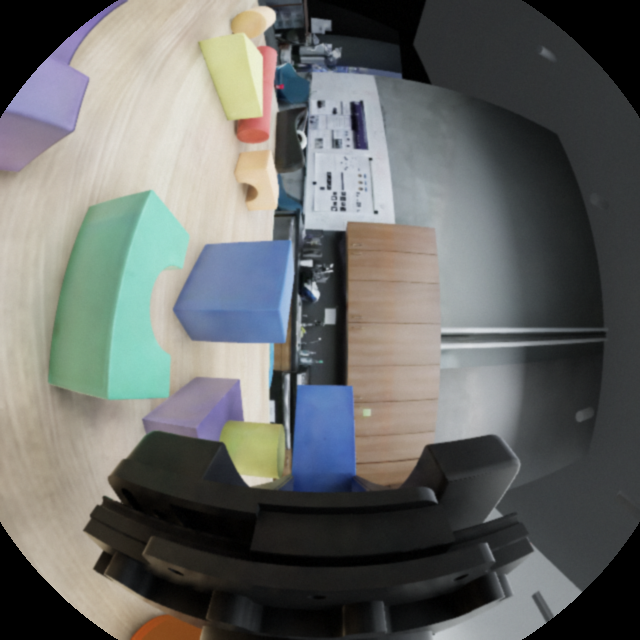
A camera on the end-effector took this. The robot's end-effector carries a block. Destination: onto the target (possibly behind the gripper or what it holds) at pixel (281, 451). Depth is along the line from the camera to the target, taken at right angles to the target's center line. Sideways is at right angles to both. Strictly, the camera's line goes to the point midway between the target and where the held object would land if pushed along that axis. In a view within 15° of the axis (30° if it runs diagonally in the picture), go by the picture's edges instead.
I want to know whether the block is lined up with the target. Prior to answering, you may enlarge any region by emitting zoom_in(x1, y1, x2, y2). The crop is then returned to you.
zoom_in(200, 350, 390, 540)
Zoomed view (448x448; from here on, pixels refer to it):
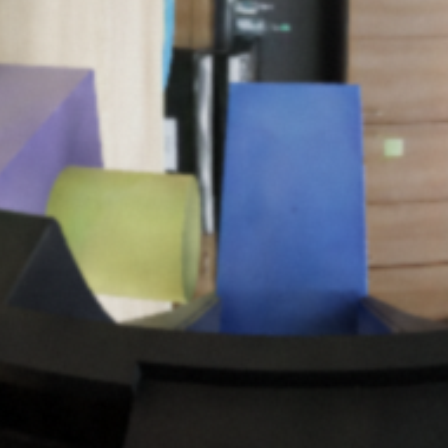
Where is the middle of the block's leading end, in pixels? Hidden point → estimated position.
(231, 239)
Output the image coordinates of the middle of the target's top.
(192, 238)
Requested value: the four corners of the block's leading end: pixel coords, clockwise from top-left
(228, 77), (244, 163), (235, 358), (211, 361)
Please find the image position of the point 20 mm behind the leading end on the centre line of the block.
(297, 241)
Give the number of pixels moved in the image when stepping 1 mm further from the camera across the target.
0.5
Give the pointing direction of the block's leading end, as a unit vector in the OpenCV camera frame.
[-1.00, -0.01, 0.02]
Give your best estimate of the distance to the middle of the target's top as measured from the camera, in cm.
18.3 cm
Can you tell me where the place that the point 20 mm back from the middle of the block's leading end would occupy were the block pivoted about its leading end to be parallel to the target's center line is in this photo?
(297, 241)
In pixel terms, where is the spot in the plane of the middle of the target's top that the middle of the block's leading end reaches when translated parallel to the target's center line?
(199, 238)
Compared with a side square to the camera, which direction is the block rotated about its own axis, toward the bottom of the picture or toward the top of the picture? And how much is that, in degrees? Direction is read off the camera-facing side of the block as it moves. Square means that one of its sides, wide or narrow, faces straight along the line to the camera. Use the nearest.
10° up
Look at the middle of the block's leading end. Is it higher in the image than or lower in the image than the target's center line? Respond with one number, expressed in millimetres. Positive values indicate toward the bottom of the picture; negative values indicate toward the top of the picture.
0
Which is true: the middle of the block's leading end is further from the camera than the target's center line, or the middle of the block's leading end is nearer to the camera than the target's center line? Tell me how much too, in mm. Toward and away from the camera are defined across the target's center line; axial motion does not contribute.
Can't tell exactly from this view: probably between 1 mm further and 20 mm further. A closer look or another angle would help.
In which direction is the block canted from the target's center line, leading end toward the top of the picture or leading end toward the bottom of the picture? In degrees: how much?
1° up
